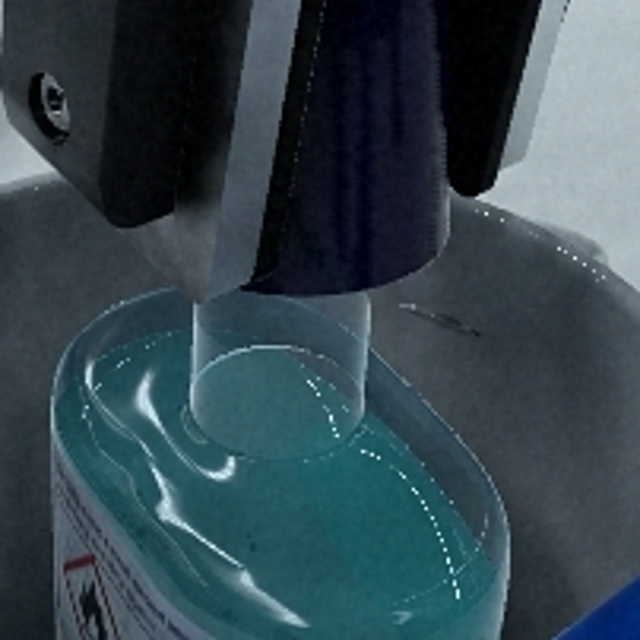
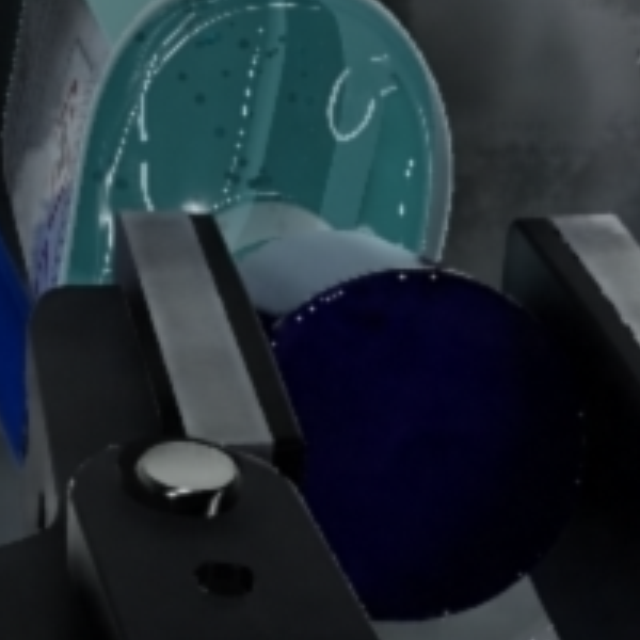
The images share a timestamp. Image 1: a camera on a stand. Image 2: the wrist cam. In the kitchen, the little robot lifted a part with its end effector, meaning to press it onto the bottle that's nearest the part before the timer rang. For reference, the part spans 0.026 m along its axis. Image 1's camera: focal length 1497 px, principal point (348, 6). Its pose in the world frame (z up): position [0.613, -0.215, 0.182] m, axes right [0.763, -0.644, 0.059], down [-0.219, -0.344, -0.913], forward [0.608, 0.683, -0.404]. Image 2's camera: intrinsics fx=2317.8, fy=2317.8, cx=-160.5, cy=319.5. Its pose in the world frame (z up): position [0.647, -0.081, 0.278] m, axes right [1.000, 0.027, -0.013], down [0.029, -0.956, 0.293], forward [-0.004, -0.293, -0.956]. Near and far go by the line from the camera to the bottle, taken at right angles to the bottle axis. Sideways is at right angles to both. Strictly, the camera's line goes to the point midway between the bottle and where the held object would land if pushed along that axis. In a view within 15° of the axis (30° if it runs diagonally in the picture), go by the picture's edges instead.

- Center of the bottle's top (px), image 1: (281, 399)
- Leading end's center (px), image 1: (314, 235)
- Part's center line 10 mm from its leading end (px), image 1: (309, 122)
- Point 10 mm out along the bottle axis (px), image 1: (286, 304)
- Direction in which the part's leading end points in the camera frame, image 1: [0.03, 0.96, 0.29]
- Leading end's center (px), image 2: (323, 379)
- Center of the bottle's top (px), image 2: (267, 296)
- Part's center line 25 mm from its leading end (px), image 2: (403, 445)
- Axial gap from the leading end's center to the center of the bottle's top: 17 mm
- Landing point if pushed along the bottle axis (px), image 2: (284, 312)
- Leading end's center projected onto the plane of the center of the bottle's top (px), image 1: (304, 401)
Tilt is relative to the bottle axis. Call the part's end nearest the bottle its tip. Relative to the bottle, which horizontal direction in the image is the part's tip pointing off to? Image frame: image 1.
Right
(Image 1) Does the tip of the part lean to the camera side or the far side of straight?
It leans to the camera side, by 7.0°.
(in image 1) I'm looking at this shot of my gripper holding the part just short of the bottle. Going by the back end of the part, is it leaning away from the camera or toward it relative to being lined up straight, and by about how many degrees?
Away from the camera, 7.0°
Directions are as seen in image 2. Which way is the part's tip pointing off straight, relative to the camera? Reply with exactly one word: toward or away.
away
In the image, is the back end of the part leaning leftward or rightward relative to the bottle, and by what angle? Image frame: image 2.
Rightward, 5.1°
